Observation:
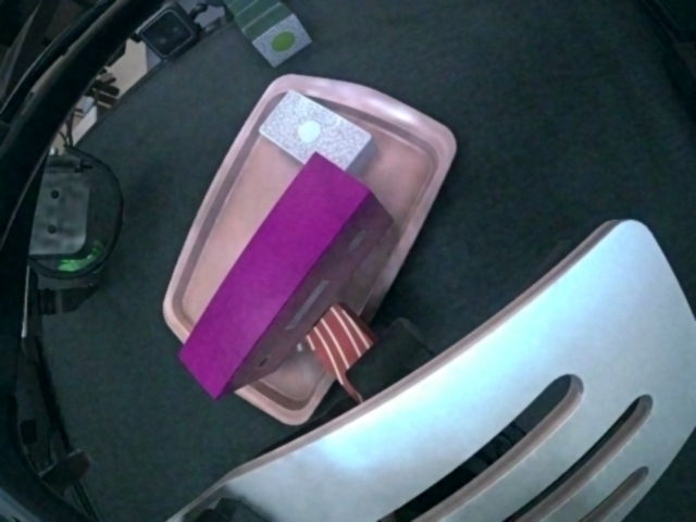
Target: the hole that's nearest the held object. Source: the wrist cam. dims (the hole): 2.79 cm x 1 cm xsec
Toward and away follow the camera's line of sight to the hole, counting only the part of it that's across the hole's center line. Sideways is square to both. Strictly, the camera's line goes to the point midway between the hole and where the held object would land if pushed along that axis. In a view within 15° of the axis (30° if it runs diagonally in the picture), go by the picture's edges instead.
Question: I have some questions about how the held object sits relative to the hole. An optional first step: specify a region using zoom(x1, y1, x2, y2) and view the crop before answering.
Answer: zoom(250, 260, 390, 400)
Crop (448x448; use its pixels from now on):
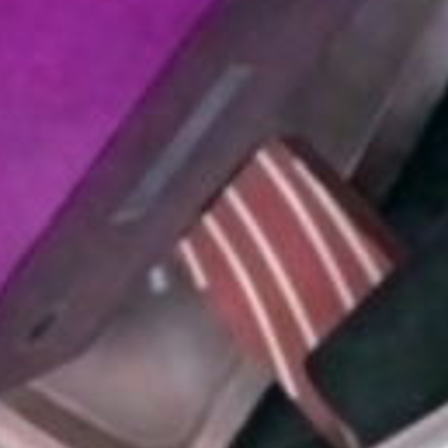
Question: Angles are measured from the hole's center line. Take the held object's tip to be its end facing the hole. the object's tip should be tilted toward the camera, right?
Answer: yes
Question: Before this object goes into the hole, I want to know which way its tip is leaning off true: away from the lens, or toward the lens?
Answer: Away from the lens
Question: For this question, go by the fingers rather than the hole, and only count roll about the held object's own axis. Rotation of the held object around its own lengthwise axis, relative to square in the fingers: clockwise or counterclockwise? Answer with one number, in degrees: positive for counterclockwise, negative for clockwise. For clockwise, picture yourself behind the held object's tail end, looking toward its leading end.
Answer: 6
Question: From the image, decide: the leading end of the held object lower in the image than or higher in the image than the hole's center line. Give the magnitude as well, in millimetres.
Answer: 0 mm
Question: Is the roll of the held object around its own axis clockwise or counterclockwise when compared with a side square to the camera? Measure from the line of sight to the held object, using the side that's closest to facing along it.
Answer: Counterclockwise
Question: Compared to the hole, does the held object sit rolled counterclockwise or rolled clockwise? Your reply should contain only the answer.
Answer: Counterclockwise
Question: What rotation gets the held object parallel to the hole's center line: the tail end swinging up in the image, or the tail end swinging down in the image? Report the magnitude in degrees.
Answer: Up, 7°
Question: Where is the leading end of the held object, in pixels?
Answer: [234, 192]
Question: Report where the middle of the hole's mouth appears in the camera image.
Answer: [182, 145]
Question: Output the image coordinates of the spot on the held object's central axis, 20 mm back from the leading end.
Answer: [316, 286]
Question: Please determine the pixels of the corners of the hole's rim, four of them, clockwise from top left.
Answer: [222, 78], [244, 77], [146, 205], [119, 212]
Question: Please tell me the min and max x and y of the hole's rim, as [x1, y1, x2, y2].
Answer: [119, 77, 244, 212]
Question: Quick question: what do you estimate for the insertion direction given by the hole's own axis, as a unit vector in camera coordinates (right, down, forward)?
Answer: [-0.74, -0.62, 0.26]
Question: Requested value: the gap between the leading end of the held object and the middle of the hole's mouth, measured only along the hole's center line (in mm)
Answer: 11 mm
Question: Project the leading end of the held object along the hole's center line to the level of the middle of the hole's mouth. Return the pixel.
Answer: [182, 145]
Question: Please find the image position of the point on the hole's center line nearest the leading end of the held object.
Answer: [234, 192]
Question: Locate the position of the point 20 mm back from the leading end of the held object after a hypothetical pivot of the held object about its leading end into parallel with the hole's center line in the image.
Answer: [329, 276]
